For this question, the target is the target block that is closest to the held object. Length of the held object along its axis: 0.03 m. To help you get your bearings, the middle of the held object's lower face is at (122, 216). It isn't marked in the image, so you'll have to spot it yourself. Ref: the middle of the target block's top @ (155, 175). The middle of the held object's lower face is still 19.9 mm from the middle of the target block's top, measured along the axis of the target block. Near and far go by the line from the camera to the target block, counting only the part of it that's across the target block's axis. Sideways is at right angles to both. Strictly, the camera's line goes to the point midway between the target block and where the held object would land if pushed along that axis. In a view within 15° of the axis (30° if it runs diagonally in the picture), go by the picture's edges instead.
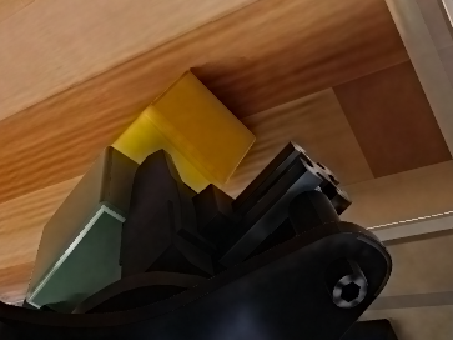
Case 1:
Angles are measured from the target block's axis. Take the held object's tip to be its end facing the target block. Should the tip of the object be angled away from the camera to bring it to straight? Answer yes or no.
no

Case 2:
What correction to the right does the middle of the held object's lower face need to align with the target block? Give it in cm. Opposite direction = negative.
-0.1

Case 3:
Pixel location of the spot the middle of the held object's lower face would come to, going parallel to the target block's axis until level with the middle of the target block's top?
(157, 176)

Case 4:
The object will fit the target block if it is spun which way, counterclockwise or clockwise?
clockwise

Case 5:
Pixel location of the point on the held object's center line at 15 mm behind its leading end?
(121, 248)

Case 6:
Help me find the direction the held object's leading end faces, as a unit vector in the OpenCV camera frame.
[-0.06, -0.41, 0.91]

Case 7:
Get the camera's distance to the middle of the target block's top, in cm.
17.0 cm

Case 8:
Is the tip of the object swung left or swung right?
It's swung left.

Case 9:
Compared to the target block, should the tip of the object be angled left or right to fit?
Right.
